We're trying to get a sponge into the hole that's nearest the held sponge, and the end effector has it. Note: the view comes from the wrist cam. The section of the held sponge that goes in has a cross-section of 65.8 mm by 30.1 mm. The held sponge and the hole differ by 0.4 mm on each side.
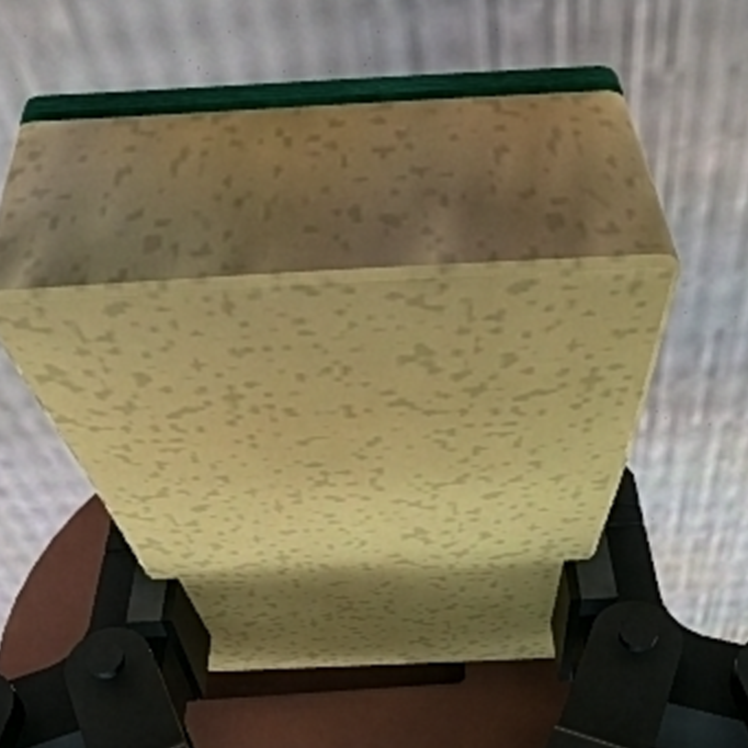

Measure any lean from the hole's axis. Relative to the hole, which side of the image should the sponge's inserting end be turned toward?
Right

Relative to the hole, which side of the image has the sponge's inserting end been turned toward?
Left

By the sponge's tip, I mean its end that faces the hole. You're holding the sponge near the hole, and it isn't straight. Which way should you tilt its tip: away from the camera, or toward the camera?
toward

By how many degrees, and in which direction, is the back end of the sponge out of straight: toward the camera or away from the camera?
9.4°, toward the camera

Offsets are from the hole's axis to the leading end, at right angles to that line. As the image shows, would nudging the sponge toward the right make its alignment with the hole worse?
Yes
